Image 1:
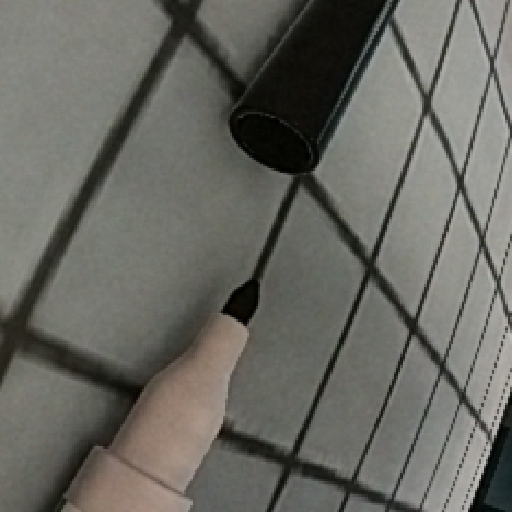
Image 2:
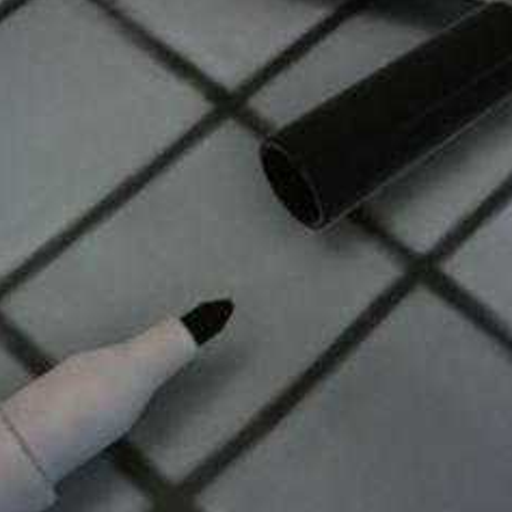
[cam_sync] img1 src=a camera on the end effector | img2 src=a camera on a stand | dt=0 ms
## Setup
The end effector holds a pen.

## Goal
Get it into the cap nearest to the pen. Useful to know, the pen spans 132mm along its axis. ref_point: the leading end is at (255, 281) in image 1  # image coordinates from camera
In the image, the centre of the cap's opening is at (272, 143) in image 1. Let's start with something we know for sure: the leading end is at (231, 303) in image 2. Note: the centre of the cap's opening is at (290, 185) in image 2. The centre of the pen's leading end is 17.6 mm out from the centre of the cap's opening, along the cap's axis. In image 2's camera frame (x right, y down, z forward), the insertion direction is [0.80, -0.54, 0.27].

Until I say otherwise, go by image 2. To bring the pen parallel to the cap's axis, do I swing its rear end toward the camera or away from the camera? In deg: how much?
toward, 1 degree
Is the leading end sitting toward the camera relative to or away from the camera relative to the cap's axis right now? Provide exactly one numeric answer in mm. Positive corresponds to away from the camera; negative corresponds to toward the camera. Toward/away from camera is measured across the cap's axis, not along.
-5
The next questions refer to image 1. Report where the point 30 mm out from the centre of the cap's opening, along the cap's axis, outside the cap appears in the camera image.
(169, 317)
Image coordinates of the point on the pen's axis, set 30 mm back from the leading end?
(149, 464)
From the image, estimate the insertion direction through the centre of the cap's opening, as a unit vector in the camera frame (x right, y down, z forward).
[0.47, -0.81, 0.36]
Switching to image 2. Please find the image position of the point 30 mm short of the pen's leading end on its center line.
(32, 440)
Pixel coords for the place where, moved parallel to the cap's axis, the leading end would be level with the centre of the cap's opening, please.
(338, 230)
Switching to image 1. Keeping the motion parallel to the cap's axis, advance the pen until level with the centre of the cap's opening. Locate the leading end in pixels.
(306, 187)
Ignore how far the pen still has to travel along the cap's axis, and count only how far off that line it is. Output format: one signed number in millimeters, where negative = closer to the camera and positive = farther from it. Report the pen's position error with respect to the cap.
7
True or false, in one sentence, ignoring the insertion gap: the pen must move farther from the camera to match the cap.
False, it must not move farther from the camera.
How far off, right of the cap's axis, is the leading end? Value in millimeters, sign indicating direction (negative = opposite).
+8
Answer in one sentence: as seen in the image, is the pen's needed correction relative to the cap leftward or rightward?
Its needed correction is leftward.
